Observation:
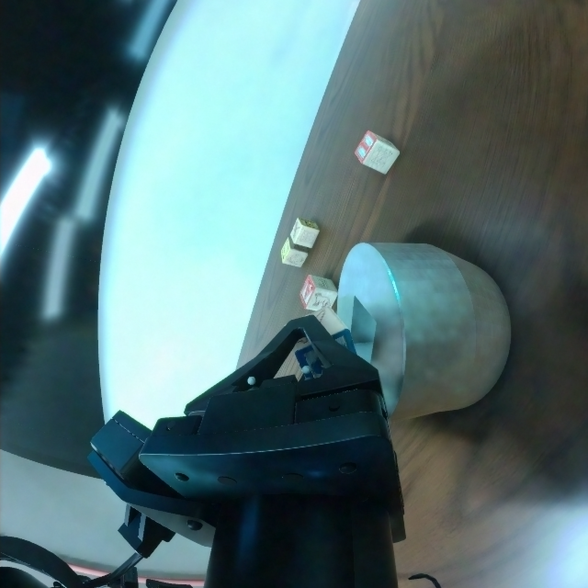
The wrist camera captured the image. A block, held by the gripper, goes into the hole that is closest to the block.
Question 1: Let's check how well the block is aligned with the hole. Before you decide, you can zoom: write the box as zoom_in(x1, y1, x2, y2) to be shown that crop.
zoom_in(270, 260, 410, 400)
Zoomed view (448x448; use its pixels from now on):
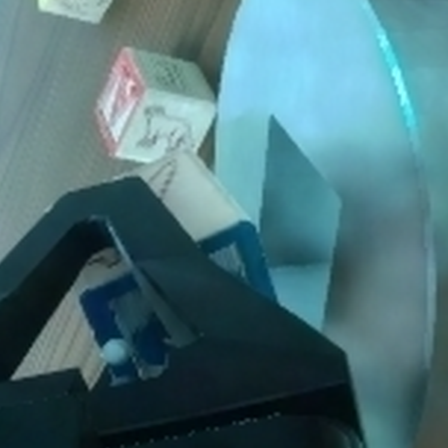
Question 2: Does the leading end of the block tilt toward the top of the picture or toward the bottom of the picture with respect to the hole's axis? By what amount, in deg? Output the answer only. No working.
up, 20 degrees
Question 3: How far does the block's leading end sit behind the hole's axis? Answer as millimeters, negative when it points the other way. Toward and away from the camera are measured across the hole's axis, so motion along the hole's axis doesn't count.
-0.4
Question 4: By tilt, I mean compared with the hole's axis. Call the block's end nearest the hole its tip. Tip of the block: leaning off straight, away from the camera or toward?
Toward
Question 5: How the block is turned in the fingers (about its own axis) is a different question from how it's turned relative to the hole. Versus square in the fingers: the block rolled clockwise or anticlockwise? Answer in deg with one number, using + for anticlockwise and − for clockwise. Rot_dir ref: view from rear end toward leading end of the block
2
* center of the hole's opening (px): [291, 240]
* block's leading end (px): [242, 246]
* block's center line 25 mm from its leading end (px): [112, 304]
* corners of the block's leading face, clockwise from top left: [191, 144], [254, 217], [294, 353], [233, 268]
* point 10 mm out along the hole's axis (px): [238, 245]
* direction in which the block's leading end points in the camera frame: [0.92, -0.39, 0.07]
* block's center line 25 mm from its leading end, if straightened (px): [102, 257]
